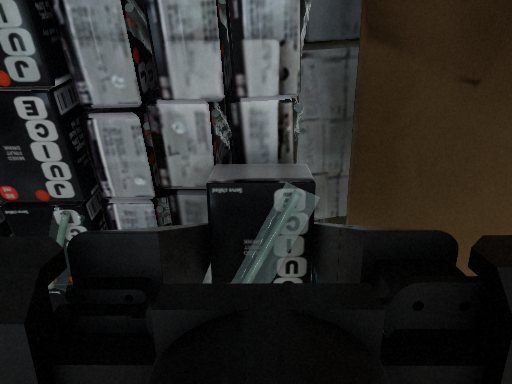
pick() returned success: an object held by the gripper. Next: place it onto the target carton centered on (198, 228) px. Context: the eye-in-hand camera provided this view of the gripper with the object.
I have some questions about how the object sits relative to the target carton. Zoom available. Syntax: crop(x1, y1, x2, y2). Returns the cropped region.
crop(110, 80, 400, 370)
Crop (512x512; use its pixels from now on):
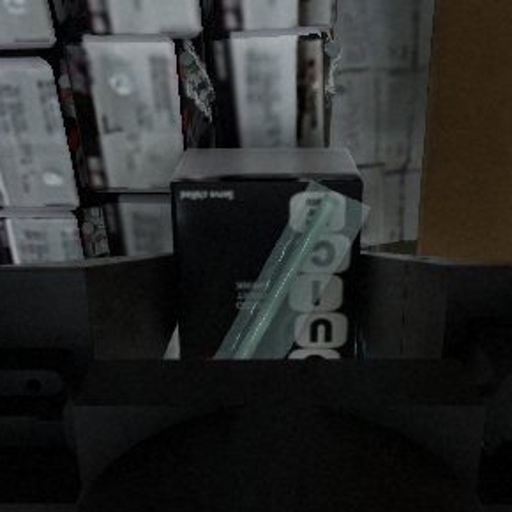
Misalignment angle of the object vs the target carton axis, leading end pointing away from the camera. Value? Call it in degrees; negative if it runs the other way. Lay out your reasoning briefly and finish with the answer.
If it were straight, the object would be seen about 36° from end-on
It's seen about 23° from end-on
Its rear end leans 36 - 23 = 13° towards the camera, so its leading end points away from the camera
Final answer: 13
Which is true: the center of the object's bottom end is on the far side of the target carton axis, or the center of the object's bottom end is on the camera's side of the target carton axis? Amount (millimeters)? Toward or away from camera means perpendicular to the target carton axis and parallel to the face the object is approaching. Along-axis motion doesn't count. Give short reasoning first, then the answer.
Leading end at (267, 242), target carton at (156, 262)
Gap along the axis ≈ 9.6 mm
Pushed straight on, it lands at (267, 224)
Its miss has a component of 52.3 px towards the camera
Scale that way ≈ 2.47 px/mm
Offset = 52.3 / 2.47 = 21.2 mm
Final answer: Camera's side, 21.2 mm
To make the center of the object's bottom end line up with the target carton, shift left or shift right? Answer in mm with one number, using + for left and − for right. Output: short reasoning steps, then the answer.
Leading end at (267, 242), target carton at (156, 262)
Gap along the axis ≈ 9.6 mm
Pushed straight on, it lands at (267, 224)
Its miss has a component of 104.8 px right
Scale that way ≈ 3.06 px/mm
Offset = 104.8 / 3.06 = 34.2 mm
Final answer: 34.2
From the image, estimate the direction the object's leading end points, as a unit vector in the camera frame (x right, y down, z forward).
[0.02, -0.33, 0.94]
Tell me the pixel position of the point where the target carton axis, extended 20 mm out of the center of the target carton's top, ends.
(145, 302)
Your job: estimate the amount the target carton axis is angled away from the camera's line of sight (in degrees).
39 degrees
